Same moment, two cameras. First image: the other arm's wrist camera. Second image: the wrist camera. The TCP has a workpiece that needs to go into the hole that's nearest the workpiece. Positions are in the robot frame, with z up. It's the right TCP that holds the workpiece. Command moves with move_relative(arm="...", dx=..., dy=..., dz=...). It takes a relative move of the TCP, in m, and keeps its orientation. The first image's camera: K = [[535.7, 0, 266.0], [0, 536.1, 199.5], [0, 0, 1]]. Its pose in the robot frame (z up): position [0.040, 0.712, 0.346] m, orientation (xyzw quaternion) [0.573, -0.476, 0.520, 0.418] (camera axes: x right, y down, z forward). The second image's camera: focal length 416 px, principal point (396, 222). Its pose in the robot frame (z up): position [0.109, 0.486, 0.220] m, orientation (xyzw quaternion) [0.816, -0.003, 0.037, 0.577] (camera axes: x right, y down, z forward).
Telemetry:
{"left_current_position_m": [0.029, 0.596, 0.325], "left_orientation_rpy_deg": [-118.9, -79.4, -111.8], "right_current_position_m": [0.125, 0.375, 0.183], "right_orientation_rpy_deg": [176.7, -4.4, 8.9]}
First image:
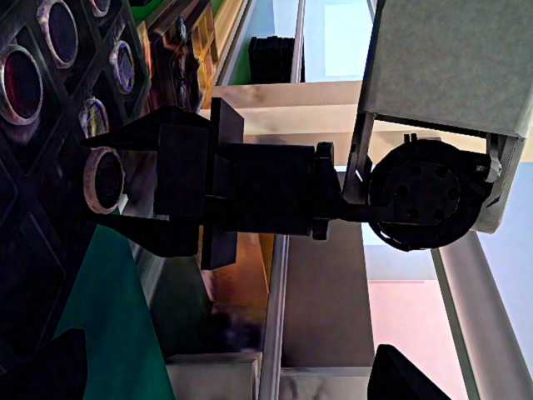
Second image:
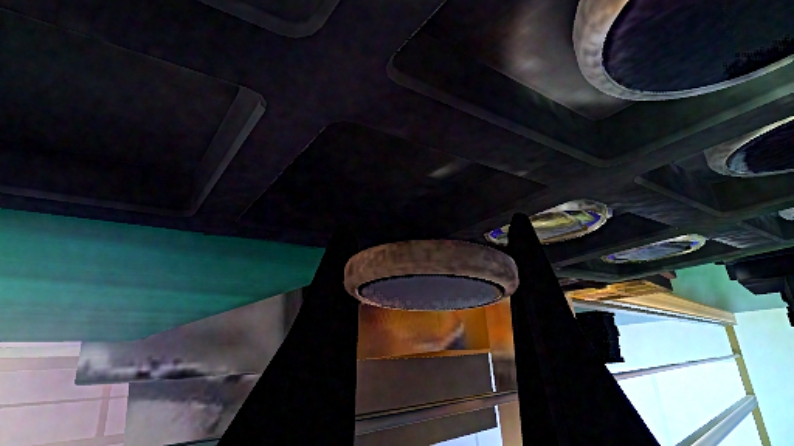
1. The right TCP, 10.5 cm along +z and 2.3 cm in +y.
move_relative(arm="right", dx=0.000, dy=0.023, dz=0.105)
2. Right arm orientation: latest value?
[176.7, -4.4, 8.9]
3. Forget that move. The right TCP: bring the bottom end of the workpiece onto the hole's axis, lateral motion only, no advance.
move_relative(arm="right", dx=-0.010, dy=0.003, dz=0.000)
